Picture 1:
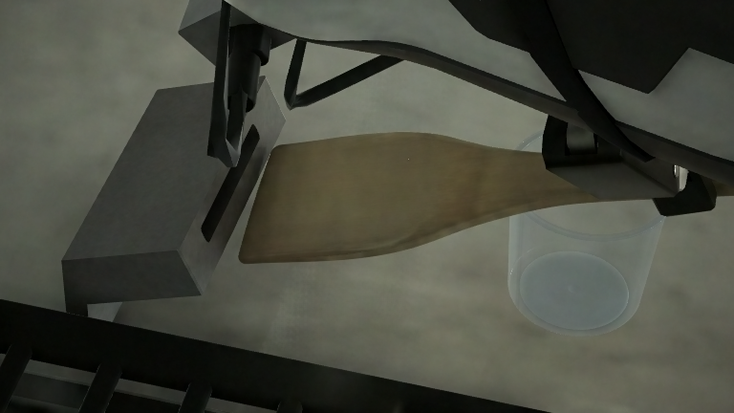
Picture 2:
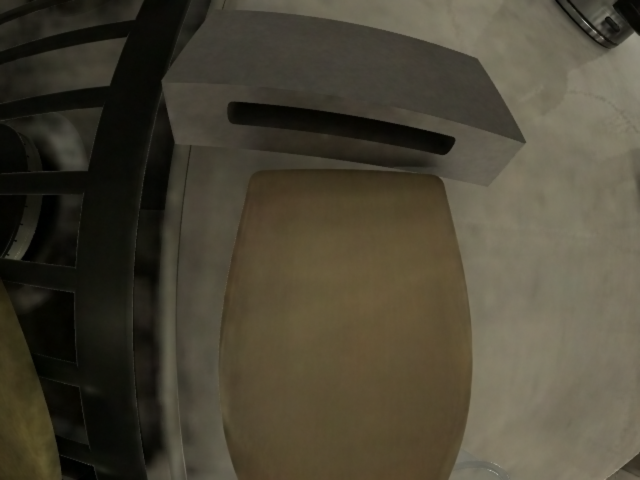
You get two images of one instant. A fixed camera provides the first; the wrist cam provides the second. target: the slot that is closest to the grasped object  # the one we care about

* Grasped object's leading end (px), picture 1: (254, 204)
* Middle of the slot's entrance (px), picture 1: (231, 181)
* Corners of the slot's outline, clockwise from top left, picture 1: (253, 121), (260, 137), (208, 244), (199, 229)
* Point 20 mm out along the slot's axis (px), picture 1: (275, 177)
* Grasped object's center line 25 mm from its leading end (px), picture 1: (309, 199)
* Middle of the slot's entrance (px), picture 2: (346, 126)
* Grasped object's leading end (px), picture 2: (347, 170)
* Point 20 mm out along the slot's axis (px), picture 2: (349, 182)
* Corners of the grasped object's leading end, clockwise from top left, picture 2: (259, 167), (434, 171), (432, 177), (260, 173)
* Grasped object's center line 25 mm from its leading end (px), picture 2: (348, 243)
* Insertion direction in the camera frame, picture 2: [0.03, -0.87, 0.49]
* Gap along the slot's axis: 2.4 mm
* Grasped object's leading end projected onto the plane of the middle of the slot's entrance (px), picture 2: (347, 164)
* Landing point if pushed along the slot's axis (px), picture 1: (248, 204)
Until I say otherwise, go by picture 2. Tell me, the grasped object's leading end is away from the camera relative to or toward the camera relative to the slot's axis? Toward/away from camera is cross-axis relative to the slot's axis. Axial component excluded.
Away
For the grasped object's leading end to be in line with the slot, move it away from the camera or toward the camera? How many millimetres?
15.9 mm toward
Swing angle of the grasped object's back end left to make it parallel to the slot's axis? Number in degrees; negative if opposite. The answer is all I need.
-1
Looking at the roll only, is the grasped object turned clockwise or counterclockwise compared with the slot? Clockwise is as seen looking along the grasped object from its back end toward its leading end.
Counterclockwise
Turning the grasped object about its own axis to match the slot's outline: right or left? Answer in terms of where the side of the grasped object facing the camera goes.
Right
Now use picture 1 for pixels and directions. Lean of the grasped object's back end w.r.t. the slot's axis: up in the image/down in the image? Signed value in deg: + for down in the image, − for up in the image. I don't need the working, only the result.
1
